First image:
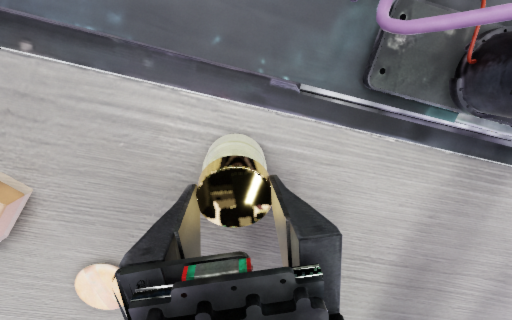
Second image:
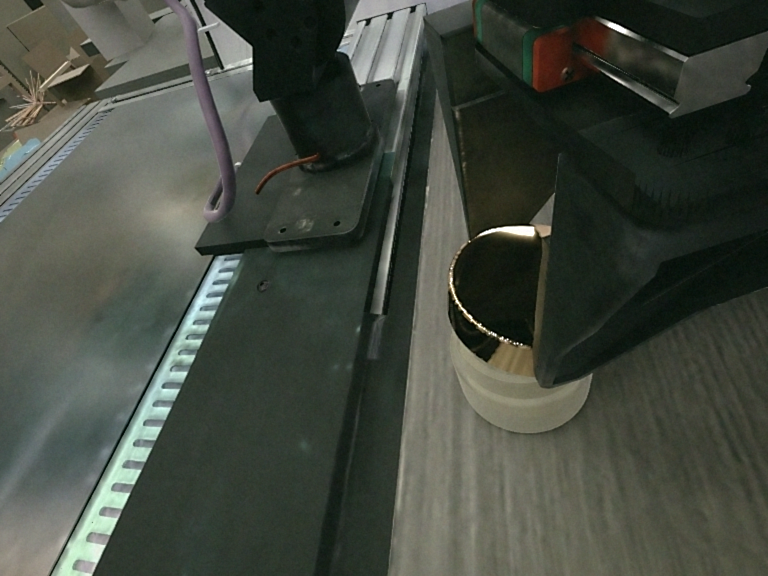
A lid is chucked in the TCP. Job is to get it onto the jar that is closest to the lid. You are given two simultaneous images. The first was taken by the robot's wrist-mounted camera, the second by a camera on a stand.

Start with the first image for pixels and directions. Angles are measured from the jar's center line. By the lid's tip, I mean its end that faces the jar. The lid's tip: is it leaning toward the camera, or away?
toward
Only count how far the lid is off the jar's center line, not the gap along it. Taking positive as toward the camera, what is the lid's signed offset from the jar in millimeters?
-4 mm
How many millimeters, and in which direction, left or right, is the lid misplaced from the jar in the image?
1 mm, right
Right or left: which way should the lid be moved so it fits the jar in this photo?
left
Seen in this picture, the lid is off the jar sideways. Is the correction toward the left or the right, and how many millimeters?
Toward the left, 1 mm
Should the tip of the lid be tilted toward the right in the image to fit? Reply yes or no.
yes
